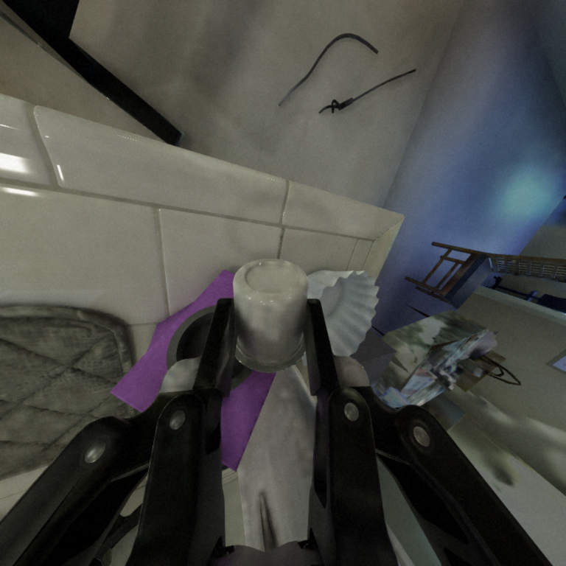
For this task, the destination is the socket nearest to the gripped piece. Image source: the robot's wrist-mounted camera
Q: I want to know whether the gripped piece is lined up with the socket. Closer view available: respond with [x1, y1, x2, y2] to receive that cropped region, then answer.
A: [110, 230, 360, 480]
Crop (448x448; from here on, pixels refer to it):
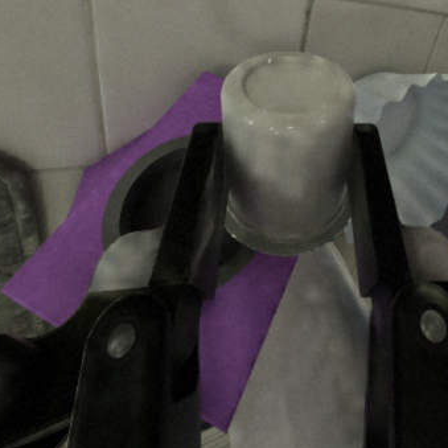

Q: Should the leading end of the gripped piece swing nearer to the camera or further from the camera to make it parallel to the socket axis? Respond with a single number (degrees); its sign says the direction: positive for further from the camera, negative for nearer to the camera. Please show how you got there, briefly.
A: If it were straight, the gripped piece would be seen about 20° from end-on
It's seen about 35° from end-on
Its back end leans 35 - 20 = 15° further from the camera, so its leading end points nearer to the camera
Answer: 15

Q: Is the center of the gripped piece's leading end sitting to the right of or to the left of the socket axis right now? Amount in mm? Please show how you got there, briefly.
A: Leading end at (287, 184), socket at (192, 204)
Gap along the axis ≈ 19.0 mm
Pushed straight in, it lands at (283, 200)
Its miss has a component of 90.5 px to the right
Scale that way ≈ 2.63 px/mm
Offset = 90.5 / 2.63 = 34.4 mm
Answer: Right, 34.4 mm

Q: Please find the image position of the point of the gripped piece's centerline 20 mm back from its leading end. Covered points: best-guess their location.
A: (288, 146)

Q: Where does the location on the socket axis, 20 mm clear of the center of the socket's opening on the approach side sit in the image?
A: (182, 186)

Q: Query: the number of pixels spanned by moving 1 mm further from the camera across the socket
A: 2.6

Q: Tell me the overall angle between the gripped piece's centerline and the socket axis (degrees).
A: 16 deg
